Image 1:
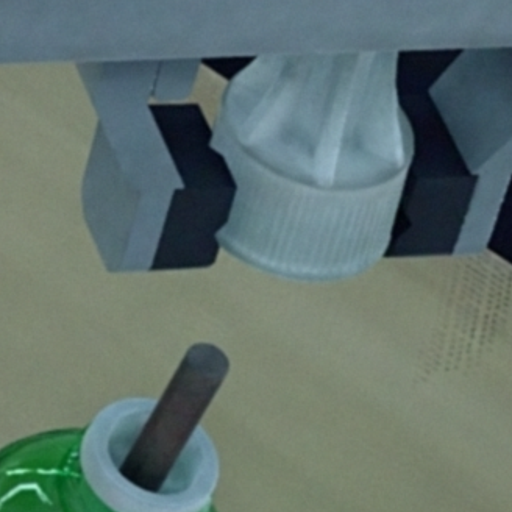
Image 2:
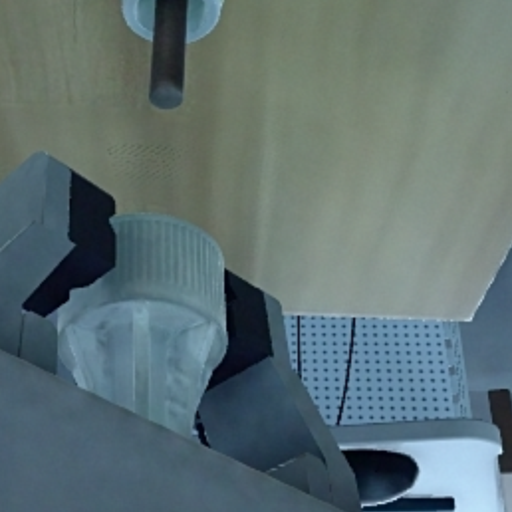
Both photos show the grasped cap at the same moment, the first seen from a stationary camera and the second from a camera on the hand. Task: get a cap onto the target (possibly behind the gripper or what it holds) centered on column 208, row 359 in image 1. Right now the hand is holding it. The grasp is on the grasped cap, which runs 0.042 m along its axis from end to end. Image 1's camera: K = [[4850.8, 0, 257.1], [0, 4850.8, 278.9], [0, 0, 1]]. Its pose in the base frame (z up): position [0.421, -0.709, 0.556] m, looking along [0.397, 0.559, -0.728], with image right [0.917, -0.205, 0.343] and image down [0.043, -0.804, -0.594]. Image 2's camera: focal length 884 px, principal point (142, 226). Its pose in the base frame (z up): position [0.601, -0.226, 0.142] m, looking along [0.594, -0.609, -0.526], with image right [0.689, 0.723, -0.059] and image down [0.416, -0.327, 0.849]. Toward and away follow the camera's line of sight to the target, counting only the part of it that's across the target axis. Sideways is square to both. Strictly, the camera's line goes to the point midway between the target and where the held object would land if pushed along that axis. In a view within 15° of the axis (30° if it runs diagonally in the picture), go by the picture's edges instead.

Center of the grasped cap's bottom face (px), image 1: (290, 214)
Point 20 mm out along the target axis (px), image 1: (255, 278)
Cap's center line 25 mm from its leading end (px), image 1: (331, 80)
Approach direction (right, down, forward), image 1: [-0.34, 0.59, 0.73]
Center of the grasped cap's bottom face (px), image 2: (141, 266)
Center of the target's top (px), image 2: (166, 99)
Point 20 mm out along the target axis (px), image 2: (161, 183)
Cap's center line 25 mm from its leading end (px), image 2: (142, 390)
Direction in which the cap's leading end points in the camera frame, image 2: [-0.01, -0.74, 0.67]
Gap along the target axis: 37.8 mm
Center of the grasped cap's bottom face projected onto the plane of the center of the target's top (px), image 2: (152, 99)
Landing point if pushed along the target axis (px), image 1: (200, 370)

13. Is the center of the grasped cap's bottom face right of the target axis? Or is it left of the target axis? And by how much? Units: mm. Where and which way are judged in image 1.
Left, 0.4 mm

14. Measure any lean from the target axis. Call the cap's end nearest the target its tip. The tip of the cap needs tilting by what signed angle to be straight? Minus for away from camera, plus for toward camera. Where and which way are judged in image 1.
-5°

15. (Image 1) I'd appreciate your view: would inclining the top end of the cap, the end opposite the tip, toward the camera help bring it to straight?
Yes

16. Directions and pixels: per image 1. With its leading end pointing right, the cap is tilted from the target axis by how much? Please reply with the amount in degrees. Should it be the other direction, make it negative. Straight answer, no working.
10

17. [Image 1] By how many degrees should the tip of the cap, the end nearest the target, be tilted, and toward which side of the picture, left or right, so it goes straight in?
10° to the left

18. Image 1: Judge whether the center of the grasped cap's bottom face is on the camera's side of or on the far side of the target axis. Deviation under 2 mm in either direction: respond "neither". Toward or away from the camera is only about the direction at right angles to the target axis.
Camera's side

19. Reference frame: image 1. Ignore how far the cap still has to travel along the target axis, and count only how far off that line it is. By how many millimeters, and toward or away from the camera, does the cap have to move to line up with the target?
2.6 mm away from the camera.
